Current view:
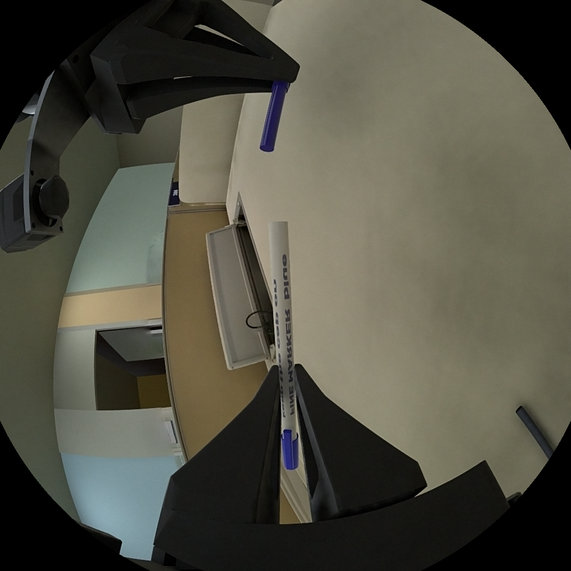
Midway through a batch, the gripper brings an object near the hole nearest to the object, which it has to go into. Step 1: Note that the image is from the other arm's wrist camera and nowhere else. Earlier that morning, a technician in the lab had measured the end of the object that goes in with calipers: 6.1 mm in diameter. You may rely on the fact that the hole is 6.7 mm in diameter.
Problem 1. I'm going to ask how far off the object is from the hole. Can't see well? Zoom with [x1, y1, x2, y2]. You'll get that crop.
[150, 70, 360, 280]
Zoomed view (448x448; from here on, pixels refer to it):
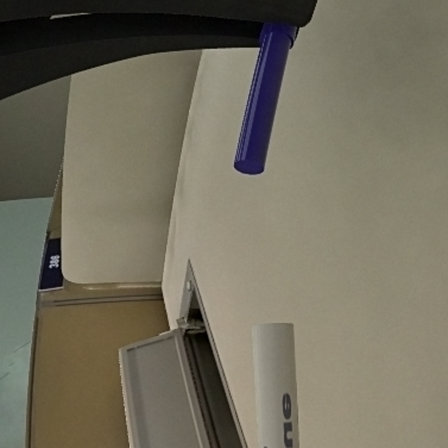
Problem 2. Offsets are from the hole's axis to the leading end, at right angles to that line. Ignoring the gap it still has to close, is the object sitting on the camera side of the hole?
Yes
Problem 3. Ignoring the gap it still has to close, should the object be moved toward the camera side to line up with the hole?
No
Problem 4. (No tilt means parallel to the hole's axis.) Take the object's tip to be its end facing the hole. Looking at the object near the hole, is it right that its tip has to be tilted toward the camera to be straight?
No
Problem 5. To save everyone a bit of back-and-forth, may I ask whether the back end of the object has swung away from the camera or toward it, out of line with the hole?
Away
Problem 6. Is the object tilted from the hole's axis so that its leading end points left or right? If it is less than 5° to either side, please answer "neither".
left
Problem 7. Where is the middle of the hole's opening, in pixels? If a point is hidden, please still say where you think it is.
[273, 325]
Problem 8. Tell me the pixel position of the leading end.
[248, 167]
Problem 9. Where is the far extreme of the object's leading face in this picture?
[249, 174]
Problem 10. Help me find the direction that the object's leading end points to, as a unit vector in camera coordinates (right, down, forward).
[-0.13, 0.99, 0.10]
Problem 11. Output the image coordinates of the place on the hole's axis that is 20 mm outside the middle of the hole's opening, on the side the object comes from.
[268, 229]
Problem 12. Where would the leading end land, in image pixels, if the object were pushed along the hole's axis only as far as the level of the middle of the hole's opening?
[255, 322]
